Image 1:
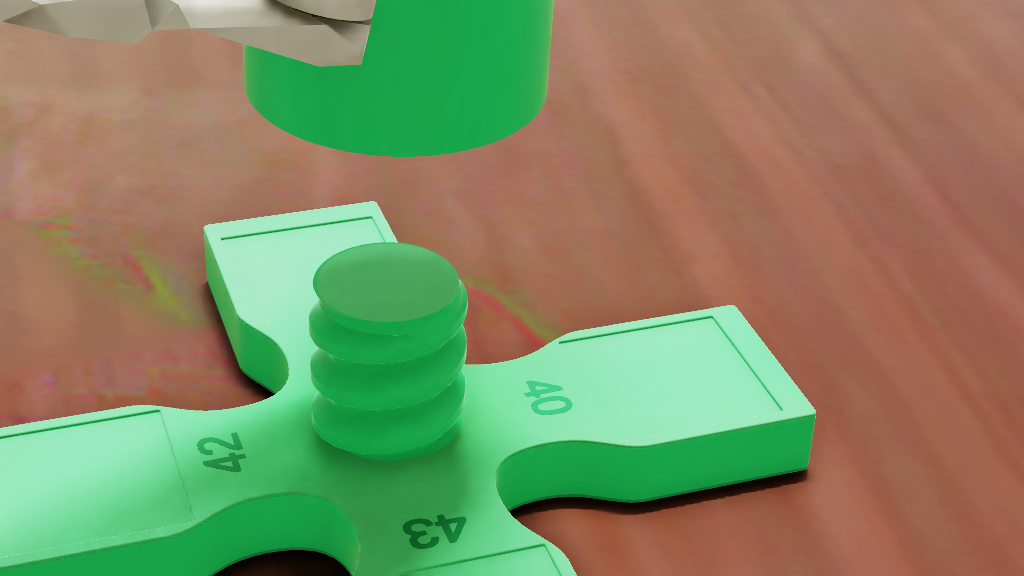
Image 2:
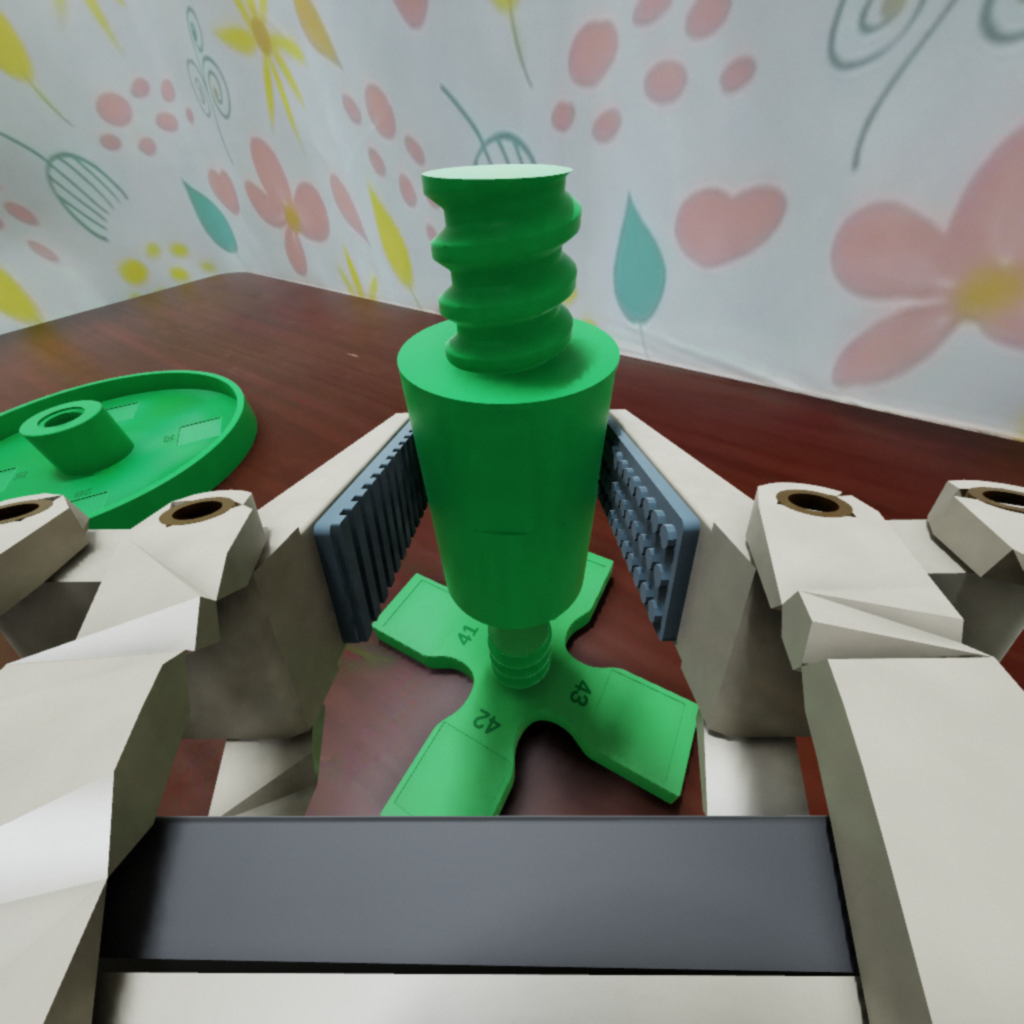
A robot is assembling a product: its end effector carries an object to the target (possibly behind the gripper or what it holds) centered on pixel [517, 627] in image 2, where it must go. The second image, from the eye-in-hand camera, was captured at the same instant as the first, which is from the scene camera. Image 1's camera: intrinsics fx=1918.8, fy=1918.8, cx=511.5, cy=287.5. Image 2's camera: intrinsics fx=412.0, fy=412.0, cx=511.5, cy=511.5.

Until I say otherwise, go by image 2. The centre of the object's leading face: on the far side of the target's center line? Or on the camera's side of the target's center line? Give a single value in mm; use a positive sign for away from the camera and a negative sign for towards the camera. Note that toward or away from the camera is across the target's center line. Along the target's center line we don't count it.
+1.9
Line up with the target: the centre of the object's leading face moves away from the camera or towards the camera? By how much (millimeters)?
Towards, 1.9 mm
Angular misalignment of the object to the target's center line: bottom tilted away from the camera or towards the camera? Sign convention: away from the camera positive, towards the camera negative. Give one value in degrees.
-1
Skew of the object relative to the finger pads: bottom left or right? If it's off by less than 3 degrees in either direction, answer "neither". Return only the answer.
neither
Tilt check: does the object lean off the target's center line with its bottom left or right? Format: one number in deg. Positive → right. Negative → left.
-1
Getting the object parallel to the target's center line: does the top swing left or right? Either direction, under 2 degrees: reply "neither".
neither
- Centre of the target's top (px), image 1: [387, 280]
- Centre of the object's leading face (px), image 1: [396, 81]
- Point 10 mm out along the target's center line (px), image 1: [386, 222]
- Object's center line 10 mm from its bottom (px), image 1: [398, 15]
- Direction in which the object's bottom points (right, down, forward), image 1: [-0.05, 0.83, 0.55]
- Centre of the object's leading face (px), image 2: [514, 567]
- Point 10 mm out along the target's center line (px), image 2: [516, 612]
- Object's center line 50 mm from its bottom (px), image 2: [510, 425]
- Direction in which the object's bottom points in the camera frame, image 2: [0.02, 0.72, 0.69]
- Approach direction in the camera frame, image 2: [0.04, 0.71, 0.70]
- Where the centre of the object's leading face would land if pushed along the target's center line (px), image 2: [517, 622]
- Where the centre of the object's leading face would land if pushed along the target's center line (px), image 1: [396, 275]
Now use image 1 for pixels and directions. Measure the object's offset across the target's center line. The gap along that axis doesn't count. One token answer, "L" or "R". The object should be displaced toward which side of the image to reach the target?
L
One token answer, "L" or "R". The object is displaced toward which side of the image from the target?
R
